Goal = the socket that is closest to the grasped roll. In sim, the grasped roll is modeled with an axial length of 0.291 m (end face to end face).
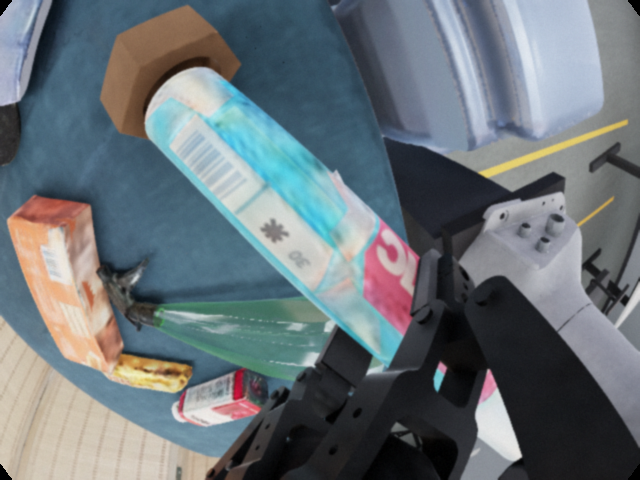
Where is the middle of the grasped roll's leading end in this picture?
[181, 104]
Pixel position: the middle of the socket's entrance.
[183, 93]
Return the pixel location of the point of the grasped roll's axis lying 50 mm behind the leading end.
[243, 163]
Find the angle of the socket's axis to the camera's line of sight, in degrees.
54°
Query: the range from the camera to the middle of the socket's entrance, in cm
15.9 cm
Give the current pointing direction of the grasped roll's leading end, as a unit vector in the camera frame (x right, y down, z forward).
[-0.72, -0.69, 0.00]
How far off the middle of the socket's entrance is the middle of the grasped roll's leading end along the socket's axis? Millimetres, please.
11 mm
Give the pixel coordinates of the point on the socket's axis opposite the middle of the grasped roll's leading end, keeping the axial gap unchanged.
[192, 104]
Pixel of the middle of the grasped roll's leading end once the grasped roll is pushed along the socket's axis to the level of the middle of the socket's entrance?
[172, 92]
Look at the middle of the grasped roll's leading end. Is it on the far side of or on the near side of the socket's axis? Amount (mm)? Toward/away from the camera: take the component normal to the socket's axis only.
Near side, 7 mm
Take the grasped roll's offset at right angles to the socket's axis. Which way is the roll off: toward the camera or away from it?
Toward the camera, 7 mm.
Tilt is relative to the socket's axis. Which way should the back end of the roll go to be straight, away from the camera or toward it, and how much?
Away from the camera, 7 degrees.
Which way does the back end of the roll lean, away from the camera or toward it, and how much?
Toward the camera, 7 degrees.
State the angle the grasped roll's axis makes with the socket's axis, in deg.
9°
